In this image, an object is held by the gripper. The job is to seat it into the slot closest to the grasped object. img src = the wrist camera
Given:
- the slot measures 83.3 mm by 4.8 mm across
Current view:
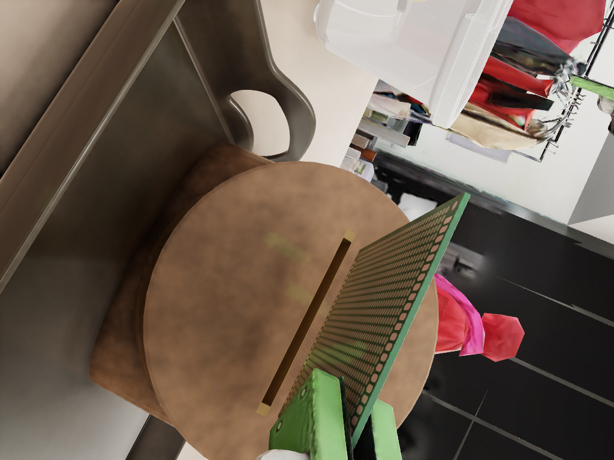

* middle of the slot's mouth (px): [308, 318]
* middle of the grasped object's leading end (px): [321, 331]
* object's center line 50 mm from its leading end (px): [341, 336]
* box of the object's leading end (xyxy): [277, 249, 362, 417]
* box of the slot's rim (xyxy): [261, 237, 351, 406]
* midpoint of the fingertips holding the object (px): [331, 417]
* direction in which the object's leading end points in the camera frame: [-0.11, 0.15, 0.98]
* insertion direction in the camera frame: [-0.40, 0.06, 0.92]
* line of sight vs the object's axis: 8°
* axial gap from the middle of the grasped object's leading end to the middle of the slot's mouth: 12.1 mm
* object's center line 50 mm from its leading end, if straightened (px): [381, 347]
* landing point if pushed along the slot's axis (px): [310, 328]
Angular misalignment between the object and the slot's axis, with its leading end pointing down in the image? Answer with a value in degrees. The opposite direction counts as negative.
0
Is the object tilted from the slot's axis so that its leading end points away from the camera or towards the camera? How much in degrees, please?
away, 18°
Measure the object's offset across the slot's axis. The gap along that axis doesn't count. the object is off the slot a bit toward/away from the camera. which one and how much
away, 2.0 mm
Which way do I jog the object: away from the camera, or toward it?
toward
